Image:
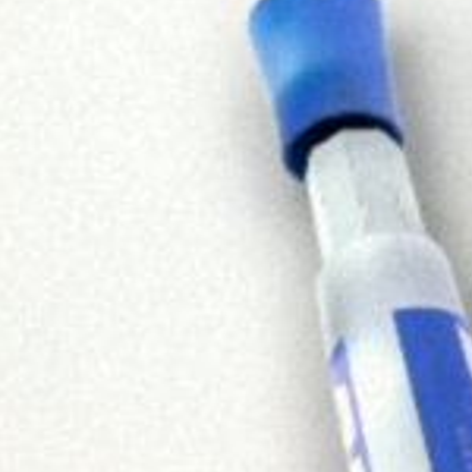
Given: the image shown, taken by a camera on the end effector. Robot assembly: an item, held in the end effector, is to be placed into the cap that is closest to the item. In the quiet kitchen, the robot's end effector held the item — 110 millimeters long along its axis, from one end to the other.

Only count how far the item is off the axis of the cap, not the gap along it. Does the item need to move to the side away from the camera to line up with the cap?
No
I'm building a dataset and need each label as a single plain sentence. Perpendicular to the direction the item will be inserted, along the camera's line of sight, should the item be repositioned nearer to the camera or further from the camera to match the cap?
It should be repositioned nearer to the camera.
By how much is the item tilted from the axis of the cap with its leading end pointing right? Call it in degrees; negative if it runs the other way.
-1
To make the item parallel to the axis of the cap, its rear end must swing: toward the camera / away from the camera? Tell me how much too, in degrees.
away, 4 degrees
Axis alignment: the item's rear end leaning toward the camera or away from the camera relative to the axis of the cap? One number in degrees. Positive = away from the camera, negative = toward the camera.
-4
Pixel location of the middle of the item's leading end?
[354, 163]
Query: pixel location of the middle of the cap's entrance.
[343, 150]
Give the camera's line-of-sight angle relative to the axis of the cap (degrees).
51 degrees
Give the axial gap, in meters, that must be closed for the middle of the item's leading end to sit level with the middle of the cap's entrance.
0.0011 m
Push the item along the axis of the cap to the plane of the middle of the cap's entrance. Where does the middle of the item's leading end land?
[352, 157]
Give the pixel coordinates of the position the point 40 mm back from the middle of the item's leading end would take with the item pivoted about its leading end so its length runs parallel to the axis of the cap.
[414, 435]
